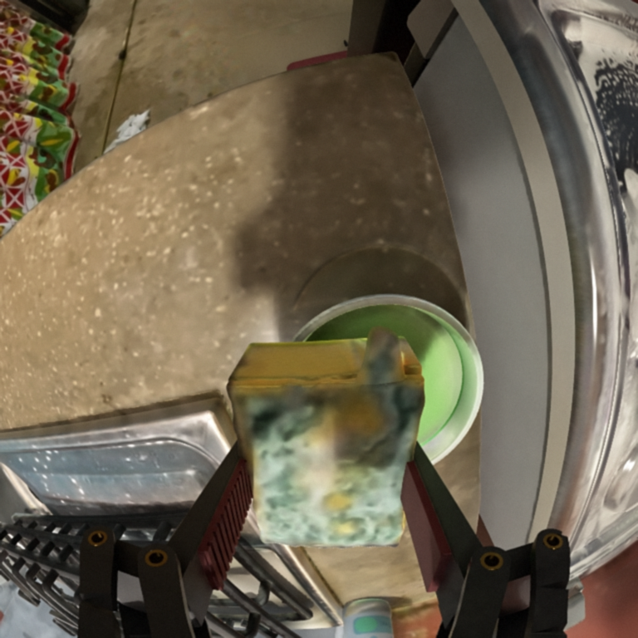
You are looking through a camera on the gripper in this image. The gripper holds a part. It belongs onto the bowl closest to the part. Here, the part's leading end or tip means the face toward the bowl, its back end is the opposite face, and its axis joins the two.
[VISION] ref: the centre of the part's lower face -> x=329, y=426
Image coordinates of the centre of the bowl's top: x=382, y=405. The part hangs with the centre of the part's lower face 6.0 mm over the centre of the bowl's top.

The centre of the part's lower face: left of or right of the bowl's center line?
left
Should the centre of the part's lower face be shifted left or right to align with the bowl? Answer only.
right
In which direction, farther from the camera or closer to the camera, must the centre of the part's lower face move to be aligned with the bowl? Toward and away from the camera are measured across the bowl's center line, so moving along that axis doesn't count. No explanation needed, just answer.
closer
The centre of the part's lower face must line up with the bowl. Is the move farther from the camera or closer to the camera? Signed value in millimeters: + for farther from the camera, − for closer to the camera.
-3.7
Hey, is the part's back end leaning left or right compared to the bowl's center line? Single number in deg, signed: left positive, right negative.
1
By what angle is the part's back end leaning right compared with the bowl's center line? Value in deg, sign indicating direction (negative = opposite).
-1
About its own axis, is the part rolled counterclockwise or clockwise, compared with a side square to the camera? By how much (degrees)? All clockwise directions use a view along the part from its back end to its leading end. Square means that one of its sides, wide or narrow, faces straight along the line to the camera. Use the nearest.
counterclockwise, 1°
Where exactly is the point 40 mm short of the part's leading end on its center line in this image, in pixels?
x=329, y=479
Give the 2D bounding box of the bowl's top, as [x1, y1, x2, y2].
[271, 297, 483, 483]
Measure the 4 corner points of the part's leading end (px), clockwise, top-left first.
x=248, y=339, x=406, y=335, x=392, y=488, x=270, y=490
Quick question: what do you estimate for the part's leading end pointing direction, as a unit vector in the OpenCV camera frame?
[0.03, -0.25, 0.97]
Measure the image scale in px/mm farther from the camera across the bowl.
1.6
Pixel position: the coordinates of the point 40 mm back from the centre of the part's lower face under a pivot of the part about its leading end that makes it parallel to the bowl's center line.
x=330, y=479
